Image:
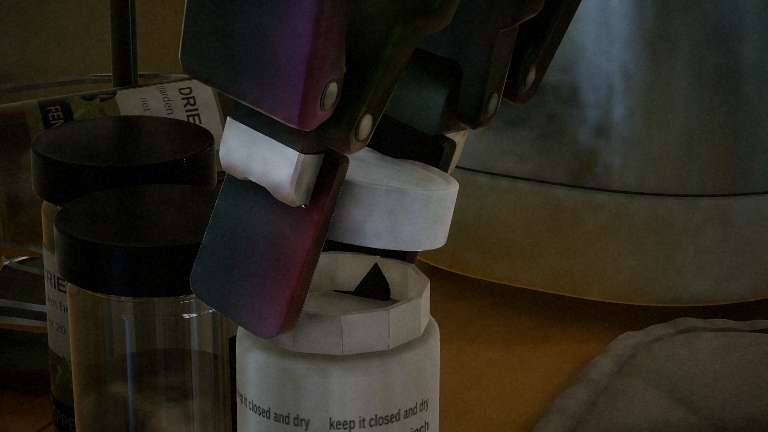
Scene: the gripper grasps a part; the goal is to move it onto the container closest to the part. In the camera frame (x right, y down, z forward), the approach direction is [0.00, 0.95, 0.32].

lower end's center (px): x=341, y=219
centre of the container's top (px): x=338, y=282
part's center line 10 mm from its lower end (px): x=351, y=170
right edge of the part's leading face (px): x=446, y=241
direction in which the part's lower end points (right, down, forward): [-0.21, 0.96, 0.19]
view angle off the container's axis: 69°

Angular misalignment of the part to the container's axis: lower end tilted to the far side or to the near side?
near side

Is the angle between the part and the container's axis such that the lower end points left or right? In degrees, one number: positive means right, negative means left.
-12

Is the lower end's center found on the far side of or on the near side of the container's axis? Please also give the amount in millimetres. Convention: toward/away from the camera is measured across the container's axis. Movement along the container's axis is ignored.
near side, 0.5 mm
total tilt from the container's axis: 14°
